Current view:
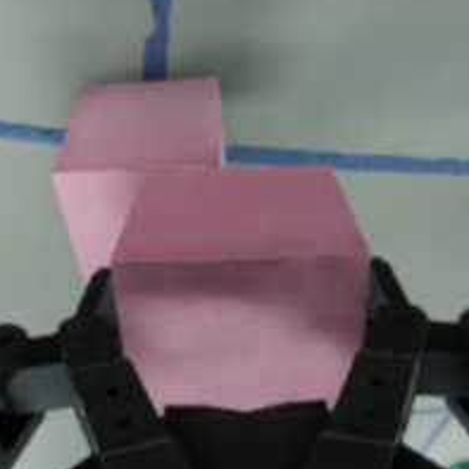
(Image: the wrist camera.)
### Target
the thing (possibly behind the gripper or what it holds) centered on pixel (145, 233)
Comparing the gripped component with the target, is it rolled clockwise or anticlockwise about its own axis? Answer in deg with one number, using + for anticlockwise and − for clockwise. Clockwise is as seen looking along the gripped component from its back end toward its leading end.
-2
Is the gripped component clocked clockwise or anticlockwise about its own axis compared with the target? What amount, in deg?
clockwise, 2°
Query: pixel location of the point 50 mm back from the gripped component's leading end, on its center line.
(242, 339)
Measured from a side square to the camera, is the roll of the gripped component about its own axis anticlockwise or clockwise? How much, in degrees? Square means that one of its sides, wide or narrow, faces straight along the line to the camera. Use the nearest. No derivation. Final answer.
0°
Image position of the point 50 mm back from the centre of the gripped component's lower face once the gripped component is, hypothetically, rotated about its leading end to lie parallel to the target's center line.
(245, 374)
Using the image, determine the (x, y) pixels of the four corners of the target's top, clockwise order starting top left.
(48, 172), (219, 163), (232, 283), (85, 288)
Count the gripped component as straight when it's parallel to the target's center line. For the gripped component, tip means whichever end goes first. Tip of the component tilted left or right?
Right
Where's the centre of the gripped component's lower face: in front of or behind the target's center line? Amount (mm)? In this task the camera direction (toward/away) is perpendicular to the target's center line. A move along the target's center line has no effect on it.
in front, 12.1 mm
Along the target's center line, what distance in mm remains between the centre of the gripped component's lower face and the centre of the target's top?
17.2 mm
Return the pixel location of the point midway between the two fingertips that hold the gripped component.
(240, 280)
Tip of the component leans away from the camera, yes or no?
Yes
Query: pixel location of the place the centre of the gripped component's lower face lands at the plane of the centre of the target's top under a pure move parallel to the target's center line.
(238, 213)
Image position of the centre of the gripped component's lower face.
(239, 247)
